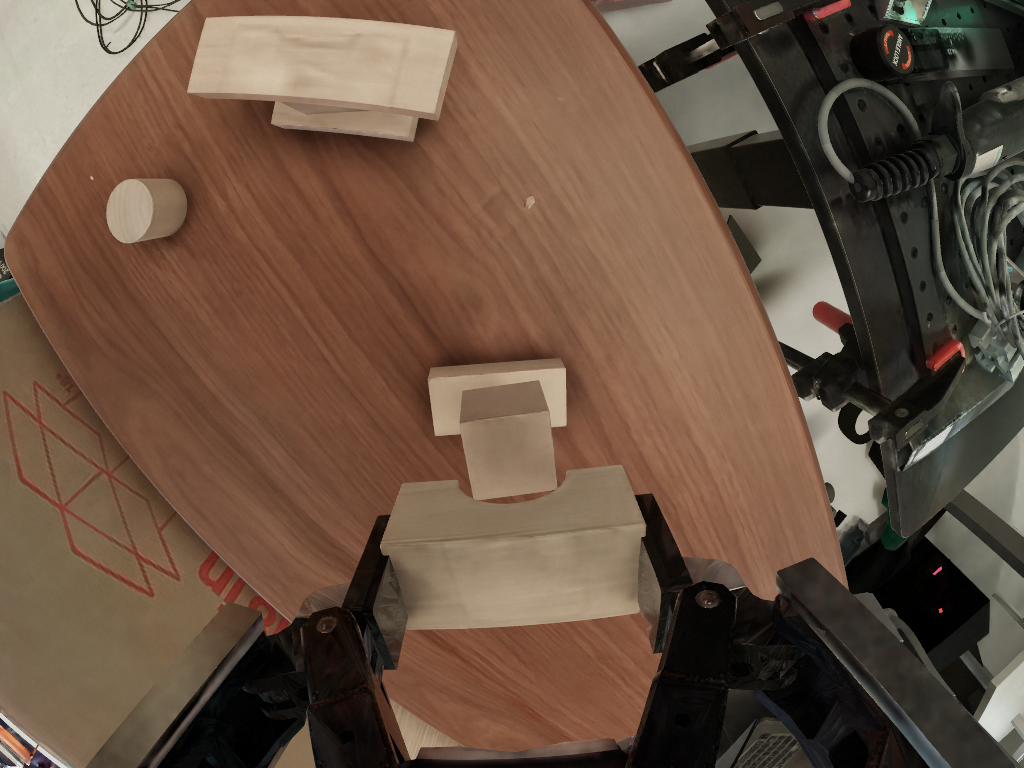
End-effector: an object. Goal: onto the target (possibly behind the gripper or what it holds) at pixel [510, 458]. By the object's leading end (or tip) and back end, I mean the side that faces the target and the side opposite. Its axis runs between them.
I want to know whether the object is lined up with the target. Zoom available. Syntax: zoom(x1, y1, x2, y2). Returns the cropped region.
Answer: zoom(340, 380, 640, 680)
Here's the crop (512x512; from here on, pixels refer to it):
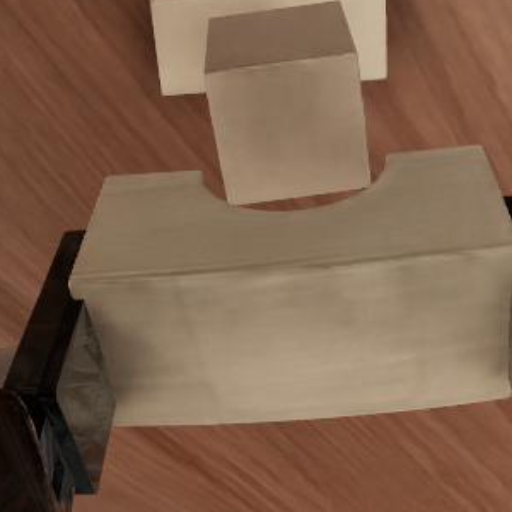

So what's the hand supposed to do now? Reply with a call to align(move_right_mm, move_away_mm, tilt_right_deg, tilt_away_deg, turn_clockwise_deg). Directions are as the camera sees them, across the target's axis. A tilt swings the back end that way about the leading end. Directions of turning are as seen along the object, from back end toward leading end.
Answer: align(0.4, -5.1, 3, 1, -2)

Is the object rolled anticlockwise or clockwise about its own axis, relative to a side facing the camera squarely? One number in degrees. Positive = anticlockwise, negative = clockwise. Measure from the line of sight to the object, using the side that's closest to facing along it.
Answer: 4.5

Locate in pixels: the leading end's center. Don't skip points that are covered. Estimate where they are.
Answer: [300, 235]

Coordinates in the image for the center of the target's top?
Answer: [290, 134]

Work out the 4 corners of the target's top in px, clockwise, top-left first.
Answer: [200, 73], [359, 51], [373, 188], [227, 208]

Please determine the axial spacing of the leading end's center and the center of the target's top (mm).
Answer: 26.1 mm

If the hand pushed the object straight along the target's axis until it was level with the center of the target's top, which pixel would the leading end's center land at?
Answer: [291, 157]

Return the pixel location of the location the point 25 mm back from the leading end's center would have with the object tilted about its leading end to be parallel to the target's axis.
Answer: [312, 335]
